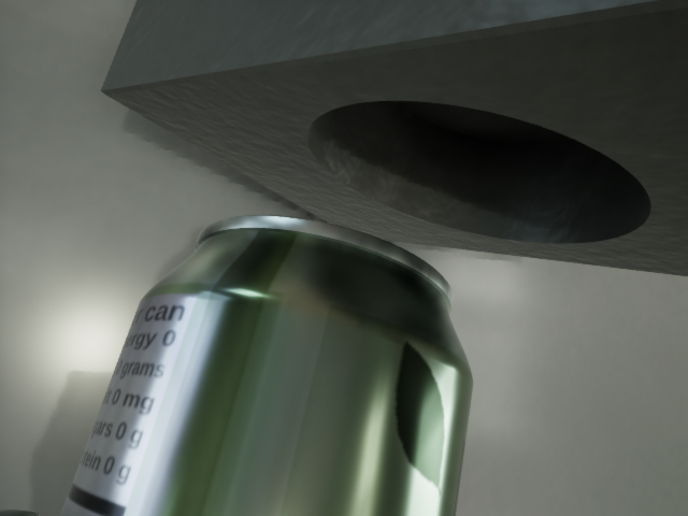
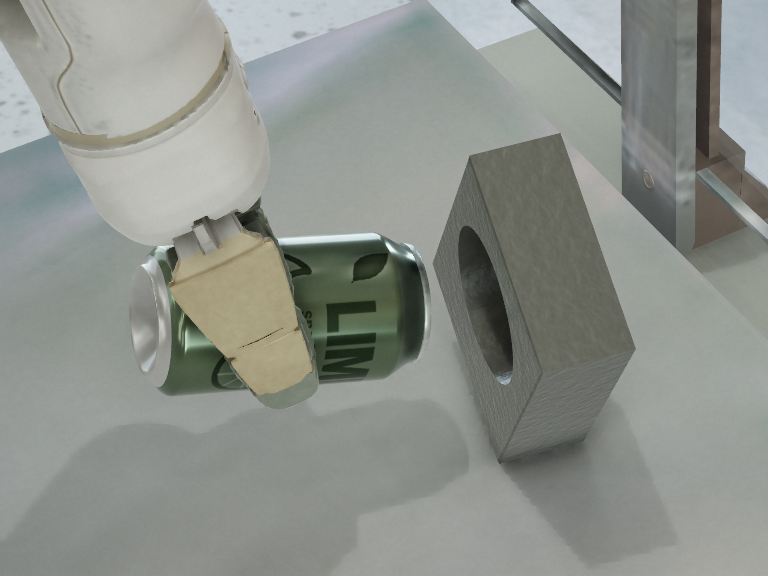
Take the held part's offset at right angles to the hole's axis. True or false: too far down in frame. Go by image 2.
False
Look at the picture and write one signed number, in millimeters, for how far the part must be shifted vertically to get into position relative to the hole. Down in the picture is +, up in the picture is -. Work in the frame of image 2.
+9 mm
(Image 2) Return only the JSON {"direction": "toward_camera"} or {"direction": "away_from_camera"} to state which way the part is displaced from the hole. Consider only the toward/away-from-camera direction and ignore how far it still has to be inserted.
{"direction": "away_from_camera"}
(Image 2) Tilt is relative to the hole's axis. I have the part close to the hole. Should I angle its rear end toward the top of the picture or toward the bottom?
Bottom
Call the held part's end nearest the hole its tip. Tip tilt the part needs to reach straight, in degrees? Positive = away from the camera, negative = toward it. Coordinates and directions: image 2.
-8.1°
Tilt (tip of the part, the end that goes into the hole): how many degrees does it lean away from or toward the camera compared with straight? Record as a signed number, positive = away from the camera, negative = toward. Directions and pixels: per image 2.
8.1°
